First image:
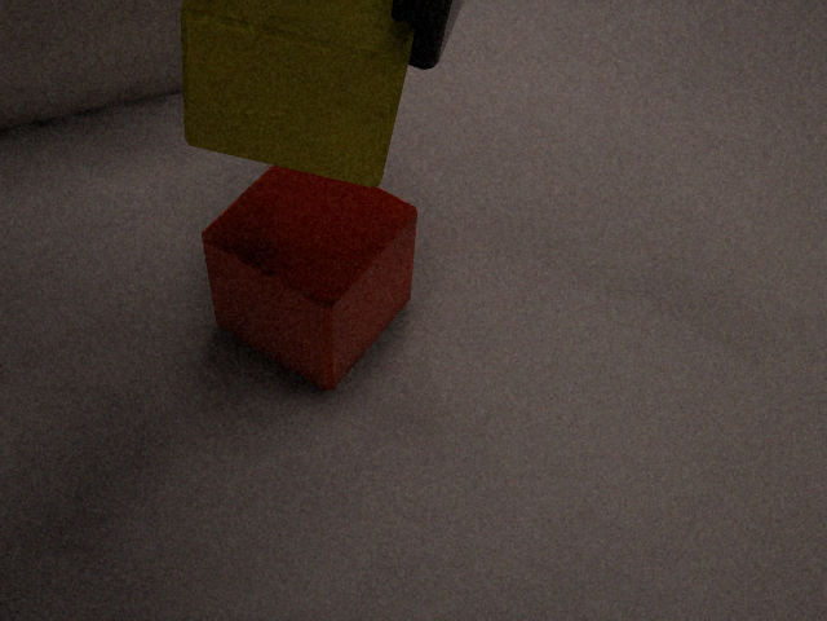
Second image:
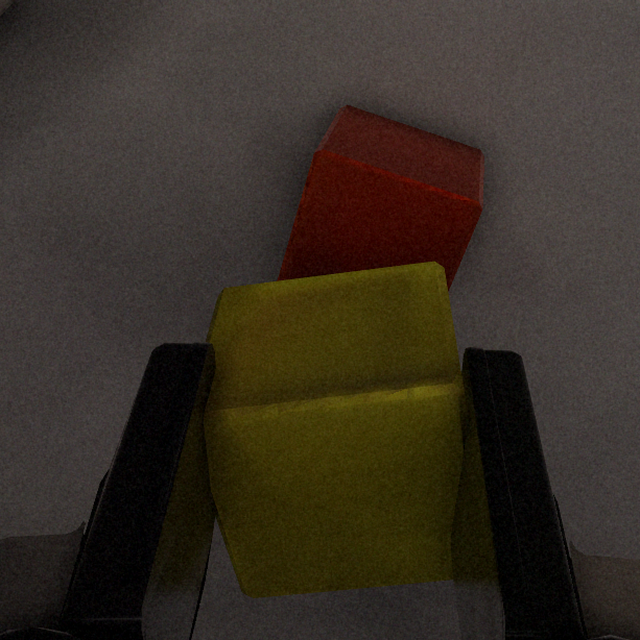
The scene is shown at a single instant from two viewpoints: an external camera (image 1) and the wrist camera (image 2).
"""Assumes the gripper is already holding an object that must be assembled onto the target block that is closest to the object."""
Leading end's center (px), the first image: (301, 97)
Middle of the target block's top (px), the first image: (310, 219)
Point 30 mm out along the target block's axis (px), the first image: (305, 97)
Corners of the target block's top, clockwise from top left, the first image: (195, 234), (294, 139), (421, 206), (329, 310)
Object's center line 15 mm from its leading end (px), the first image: (309, 27)
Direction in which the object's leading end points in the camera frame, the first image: [-0.16, 0.50, 0.85]
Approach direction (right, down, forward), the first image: [-0.05, 0.59, 0.81]
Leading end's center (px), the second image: (346, 363)
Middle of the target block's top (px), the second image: (373, 253)
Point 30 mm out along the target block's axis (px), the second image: (347, 342)
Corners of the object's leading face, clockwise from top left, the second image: (216, 286), (444, 256), (462, 432), (263, 454)
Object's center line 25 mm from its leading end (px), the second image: (343, 487)
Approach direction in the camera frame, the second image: [0.15, -0.50, 0.85]
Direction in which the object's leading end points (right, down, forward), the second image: [0.01, -0.55, 0.83]
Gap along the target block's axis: 32.1 mm
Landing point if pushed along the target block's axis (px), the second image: (374, 264)
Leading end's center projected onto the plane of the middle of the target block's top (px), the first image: (307, 228)
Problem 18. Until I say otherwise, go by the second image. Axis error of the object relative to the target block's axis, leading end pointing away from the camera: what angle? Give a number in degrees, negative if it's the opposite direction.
-1
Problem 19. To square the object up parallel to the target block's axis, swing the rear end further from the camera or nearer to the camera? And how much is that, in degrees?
Nearer, 1°
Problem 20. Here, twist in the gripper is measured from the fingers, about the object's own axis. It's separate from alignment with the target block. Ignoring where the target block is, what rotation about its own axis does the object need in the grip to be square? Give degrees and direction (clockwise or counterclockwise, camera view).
11° clockwise
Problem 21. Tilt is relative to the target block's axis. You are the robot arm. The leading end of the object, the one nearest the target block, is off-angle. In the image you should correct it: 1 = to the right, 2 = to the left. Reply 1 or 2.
1
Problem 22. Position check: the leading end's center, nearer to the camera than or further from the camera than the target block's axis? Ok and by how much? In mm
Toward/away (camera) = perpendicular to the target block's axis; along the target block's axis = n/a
Further, 2.1 mm
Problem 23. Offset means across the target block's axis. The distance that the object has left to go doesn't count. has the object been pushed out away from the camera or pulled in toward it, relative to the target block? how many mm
pushed out away from the camera, 2.1 mm
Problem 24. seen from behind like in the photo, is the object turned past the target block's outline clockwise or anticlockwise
anticlockwise
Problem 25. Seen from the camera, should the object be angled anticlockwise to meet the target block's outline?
No
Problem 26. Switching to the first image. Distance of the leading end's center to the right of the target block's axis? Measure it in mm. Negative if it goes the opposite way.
-0.7
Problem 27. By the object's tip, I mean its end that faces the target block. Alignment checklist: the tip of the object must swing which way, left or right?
right
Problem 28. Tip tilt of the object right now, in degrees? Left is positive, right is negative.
+6°
